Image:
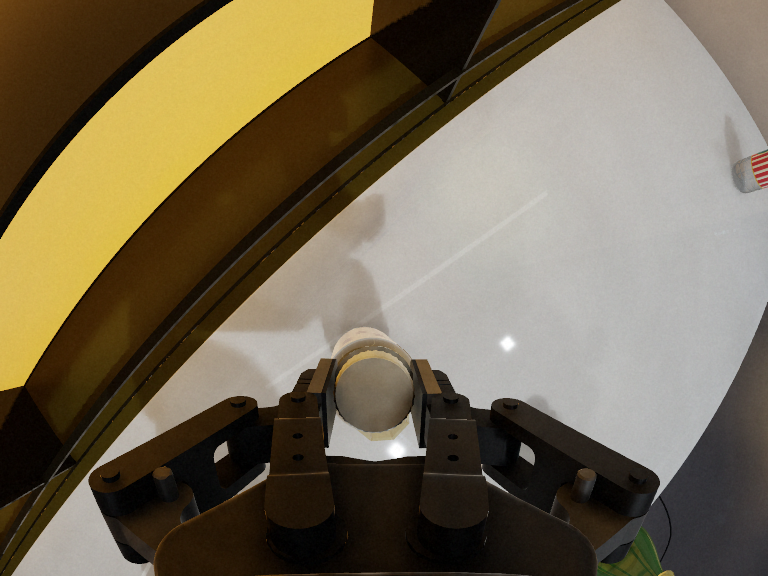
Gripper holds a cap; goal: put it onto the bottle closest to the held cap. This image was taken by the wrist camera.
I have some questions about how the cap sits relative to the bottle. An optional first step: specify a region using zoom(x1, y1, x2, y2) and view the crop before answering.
zoom(250, 280, 440, 470)
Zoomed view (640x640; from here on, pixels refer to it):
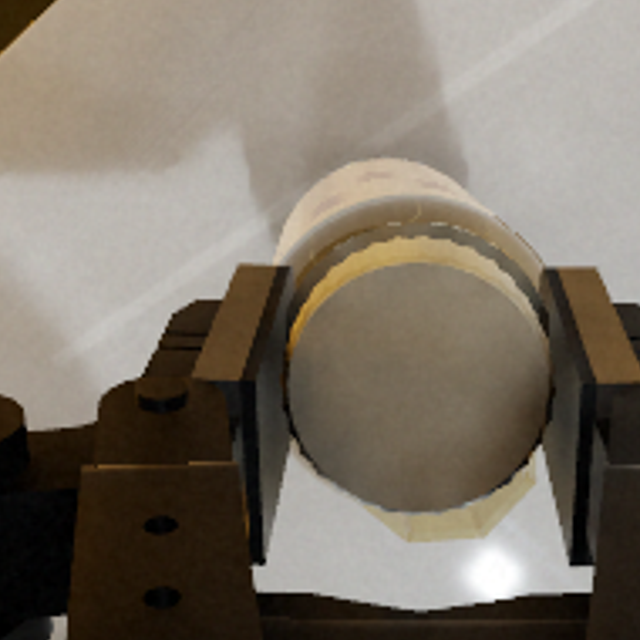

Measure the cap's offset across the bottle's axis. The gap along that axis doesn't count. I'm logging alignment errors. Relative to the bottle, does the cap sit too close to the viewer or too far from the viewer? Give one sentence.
It sits too close to the viewer.

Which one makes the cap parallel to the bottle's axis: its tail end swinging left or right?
right

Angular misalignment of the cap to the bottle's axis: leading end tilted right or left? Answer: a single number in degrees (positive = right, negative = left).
+3

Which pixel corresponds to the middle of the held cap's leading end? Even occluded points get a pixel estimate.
[417, 356]

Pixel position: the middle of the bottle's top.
[441, 453]

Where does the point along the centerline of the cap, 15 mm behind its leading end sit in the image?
[418, 387]

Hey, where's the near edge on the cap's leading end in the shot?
[378, 226]

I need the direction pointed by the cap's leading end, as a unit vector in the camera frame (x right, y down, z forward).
[-0.03, 0.04, 1.00]

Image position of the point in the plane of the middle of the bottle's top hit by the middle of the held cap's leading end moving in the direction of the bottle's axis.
[412, 341]
